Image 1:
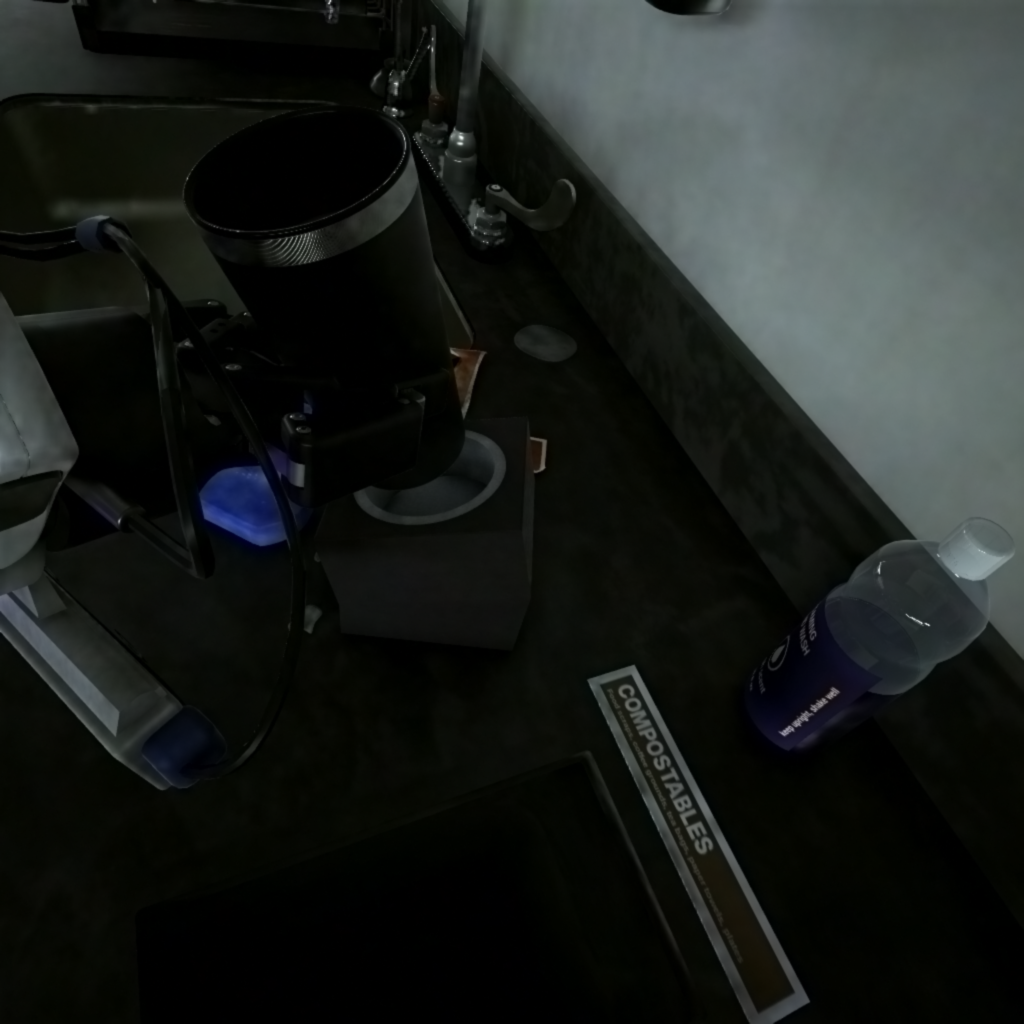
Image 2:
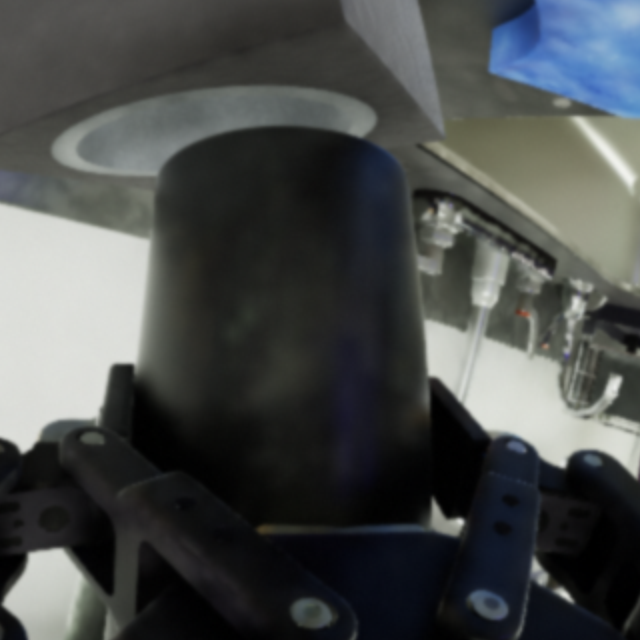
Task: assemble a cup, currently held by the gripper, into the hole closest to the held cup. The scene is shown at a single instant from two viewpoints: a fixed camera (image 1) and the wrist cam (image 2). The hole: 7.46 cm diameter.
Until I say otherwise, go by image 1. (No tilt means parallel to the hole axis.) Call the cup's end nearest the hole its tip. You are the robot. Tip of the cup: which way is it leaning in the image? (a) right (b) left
a
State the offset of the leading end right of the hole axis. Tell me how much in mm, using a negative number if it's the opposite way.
-8
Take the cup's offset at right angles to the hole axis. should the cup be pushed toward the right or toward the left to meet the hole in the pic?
toward the right
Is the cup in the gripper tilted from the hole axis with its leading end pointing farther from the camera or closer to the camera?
Farther
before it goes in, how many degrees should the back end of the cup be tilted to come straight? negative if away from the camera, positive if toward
-14.1°
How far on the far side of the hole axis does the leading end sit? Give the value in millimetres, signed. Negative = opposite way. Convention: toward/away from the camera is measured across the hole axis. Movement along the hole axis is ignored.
16
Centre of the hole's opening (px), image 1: (429, 472)
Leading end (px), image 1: (406, 443)
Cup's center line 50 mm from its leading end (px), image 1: (382, 381)
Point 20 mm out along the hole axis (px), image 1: (422, 443)
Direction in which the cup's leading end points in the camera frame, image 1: [0.12, 0.55, 0.82]
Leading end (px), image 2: (281, 180)
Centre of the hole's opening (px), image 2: (214, 140)
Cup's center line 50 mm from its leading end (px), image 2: (282, 361)
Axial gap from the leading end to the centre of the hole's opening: 12 mm
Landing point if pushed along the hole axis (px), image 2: (276, 139)
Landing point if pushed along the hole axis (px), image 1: (411, 460)
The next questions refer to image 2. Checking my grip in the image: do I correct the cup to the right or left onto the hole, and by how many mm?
Left, 17 mm
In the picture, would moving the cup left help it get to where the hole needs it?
Yes
